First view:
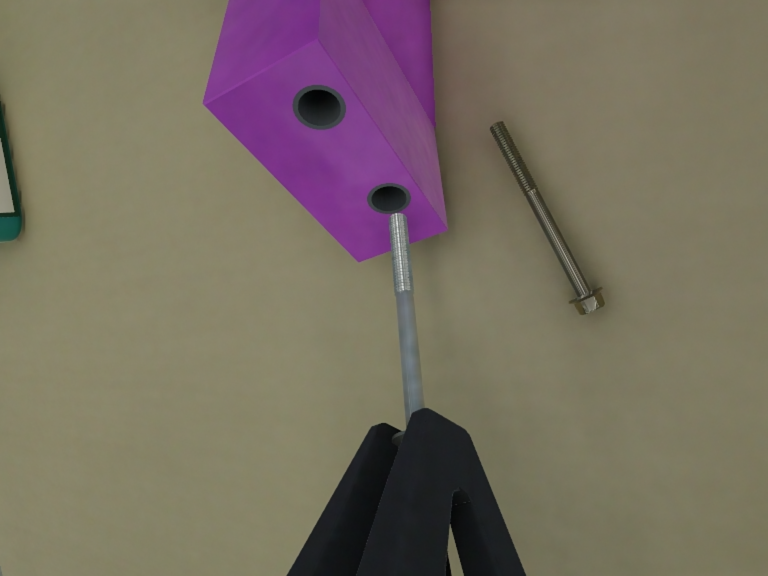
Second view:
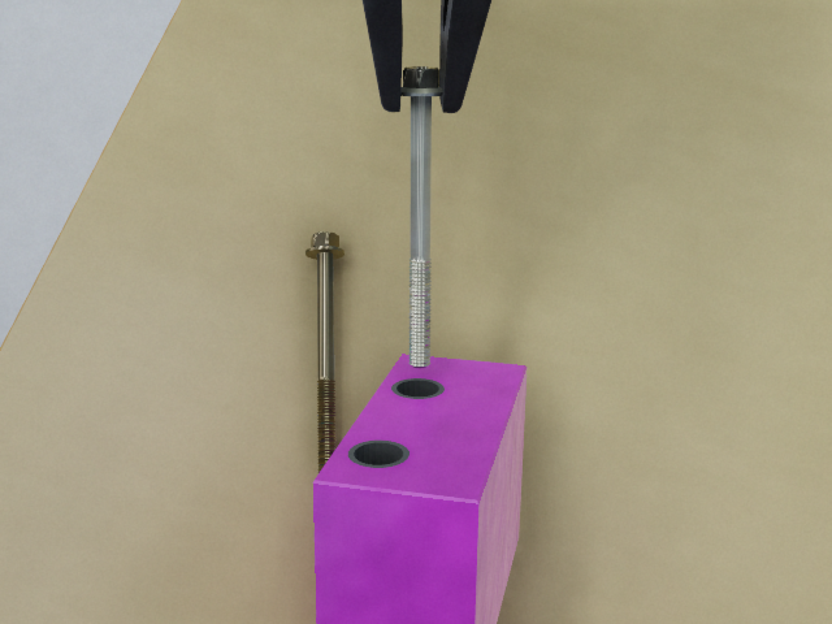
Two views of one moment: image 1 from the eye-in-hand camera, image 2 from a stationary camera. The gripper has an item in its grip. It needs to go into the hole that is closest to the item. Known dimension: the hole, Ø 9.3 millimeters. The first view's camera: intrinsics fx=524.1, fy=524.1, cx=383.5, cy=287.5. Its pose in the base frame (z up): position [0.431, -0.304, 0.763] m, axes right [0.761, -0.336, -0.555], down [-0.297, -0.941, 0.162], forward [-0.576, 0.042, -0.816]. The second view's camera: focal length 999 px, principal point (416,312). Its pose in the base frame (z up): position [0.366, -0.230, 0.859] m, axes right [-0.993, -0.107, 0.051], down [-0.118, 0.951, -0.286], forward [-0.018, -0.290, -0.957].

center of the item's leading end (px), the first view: (397,217)
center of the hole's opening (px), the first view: (389,199)
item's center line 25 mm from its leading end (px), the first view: (404,297)
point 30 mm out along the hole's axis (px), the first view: (394,293)
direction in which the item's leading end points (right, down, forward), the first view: [-0.05, -0.83, 0.55]
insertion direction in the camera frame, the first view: [-0.04, -0.82, 0.56]
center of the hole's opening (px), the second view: (417,388)
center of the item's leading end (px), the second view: (419,365)
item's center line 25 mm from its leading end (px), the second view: (420,255)
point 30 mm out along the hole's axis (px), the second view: (419,255)
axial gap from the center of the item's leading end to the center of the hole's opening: 4 mm
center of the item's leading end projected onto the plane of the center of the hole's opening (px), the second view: (419,382)
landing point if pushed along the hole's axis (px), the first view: (396,206)

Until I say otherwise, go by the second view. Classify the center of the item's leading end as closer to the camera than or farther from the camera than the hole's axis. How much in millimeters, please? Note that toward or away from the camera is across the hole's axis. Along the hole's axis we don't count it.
4 mm farther

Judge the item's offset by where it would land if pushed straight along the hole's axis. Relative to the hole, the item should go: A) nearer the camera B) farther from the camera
A

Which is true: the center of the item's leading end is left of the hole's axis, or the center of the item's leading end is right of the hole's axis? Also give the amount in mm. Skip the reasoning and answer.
0 mm

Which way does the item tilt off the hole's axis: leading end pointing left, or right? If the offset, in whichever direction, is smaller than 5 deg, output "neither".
neither

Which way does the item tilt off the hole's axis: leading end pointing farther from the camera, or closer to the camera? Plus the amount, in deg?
1.3 deg closer

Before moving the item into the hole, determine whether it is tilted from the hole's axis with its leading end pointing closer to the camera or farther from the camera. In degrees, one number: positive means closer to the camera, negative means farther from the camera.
1.3
